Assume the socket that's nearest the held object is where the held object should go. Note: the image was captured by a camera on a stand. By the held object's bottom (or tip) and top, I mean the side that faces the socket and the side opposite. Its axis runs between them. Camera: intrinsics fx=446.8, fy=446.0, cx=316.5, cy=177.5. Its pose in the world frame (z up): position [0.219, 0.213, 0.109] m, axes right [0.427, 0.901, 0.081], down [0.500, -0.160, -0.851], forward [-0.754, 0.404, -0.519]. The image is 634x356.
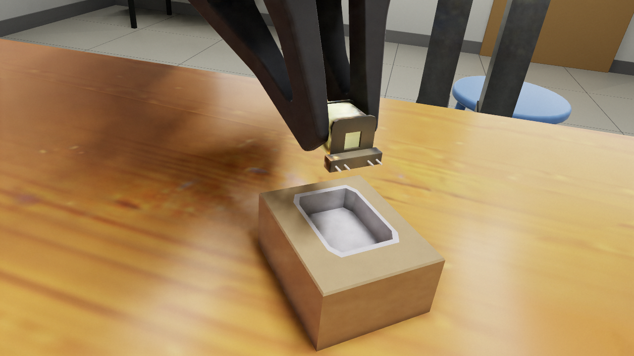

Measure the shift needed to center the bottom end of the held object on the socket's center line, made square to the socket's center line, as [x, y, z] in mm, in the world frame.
[2.8, 2.7, 0.0]
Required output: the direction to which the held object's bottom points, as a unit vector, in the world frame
[0.02, 0.01, -1.00]
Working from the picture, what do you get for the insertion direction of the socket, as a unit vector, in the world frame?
[0.00, 0.00, -1.00]
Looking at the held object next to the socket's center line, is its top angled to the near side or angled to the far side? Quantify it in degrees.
0.7 deg to the far side
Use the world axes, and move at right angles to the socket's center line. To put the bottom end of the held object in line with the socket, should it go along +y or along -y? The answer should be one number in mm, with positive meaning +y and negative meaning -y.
3
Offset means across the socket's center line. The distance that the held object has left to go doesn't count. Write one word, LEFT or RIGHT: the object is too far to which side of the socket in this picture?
LEFT
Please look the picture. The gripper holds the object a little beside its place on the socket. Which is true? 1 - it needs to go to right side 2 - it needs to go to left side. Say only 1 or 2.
1
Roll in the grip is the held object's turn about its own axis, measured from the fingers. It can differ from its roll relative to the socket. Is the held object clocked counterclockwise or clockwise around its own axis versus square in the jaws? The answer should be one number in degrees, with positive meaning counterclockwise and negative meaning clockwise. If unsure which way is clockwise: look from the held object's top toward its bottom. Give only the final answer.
-1.5
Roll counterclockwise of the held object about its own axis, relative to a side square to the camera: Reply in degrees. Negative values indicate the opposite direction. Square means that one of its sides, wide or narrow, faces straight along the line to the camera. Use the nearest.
29.9
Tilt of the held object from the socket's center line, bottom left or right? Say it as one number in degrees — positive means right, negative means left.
1.0
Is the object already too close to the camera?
No
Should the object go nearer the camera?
Yes
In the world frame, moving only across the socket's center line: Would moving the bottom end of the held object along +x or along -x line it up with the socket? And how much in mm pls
3 mm +x
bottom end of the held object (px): [340, 153]
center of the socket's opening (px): [343, 216]
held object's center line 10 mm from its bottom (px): [343, 122]
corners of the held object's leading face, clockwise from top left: [297, 139], [345, 132], [386, 168], [333, 178]
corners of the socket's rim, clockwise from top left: [294, 197], [350, 187], [398, 237], [335, 254]
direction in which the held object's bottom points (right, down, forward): [-0.07, 0.86, 0.51]
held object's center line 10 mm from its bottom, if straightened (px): [343, 123]
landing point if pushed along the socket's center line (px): [332, 213]
